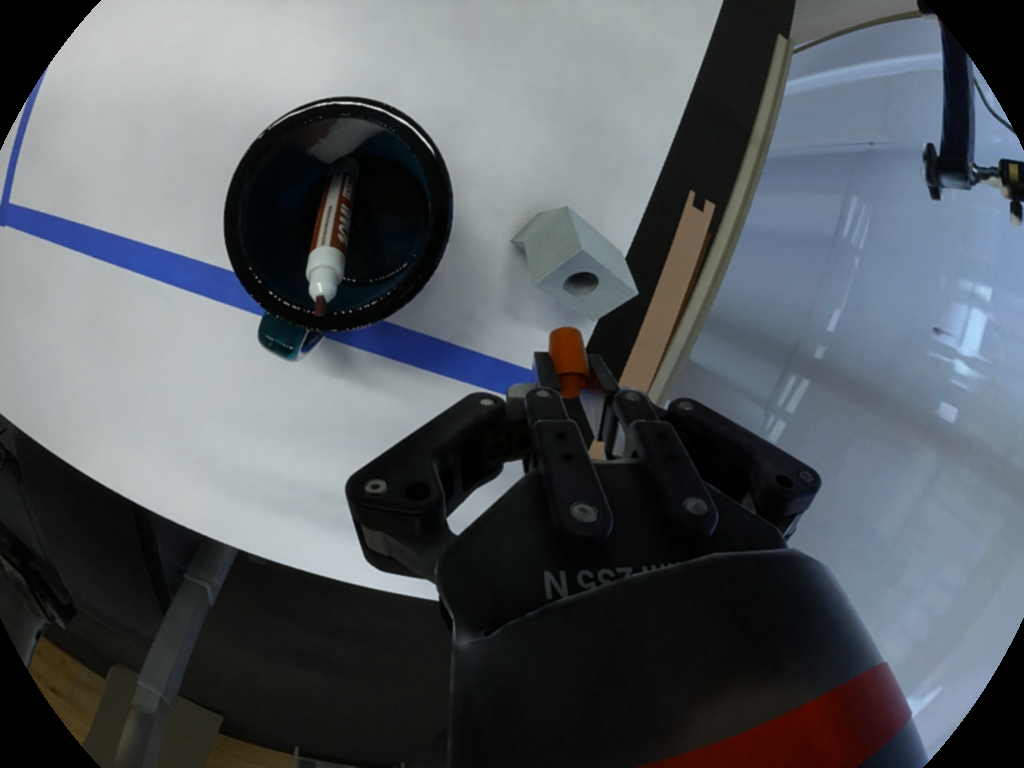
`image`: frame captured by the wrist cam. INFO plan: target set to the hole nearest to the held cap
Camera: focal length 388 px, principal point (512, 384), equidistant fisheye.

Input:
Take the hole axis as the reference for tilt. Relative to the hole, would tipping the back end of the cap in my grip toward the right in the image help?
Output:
Yes
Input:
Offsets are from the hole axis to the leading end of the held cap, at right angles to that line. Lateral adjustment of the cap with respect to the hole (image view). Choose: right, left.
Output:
Right
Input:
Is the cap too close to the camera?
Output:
Yes.
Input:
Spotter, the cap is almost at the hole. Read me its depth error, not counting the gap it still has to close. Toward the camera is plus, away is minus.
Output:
+7 mm
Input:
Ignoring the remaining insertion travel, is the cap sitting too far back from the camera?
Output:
No.
